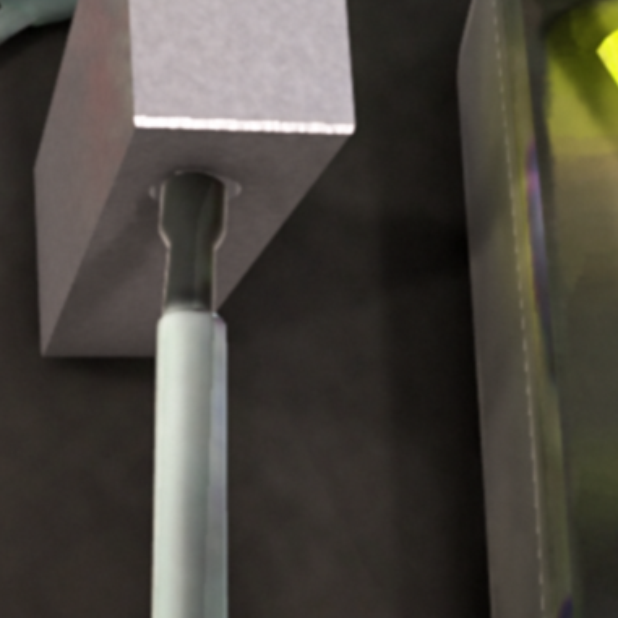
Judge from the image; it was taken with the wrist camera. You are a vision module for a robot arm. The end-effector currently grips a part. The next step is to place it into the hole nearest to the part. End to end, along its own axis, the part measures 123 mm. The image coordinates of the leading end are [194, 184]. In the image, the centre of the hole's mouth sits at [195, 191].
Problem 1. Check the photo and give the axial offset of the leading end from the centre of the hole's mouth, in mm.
1 mm
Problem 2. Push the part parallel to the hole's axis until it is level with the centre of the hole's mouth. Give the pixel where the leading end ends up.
[193, 174]
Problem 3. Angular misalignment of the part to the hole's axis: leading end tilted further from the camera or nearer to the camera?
further
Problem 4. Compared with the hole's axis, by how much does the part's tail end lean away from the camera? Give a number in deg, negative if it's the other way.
-11.8
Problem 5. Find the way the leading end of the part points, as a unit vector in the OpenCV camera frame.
[0.00, -0.93, 0.36]
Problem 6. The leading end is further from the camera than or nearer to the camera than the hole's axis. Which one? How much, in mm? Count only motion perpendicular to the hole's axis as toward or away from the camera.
nearer, 4 mm
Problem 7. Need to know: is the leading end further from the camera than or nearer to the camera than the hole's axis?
nearer
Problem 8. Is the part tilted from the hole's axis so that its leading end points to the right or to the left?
right
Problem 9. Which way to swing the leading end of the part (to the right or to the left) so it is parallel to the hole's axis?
left
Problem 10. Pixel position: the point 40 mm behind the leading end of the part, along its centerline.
[190, 605]
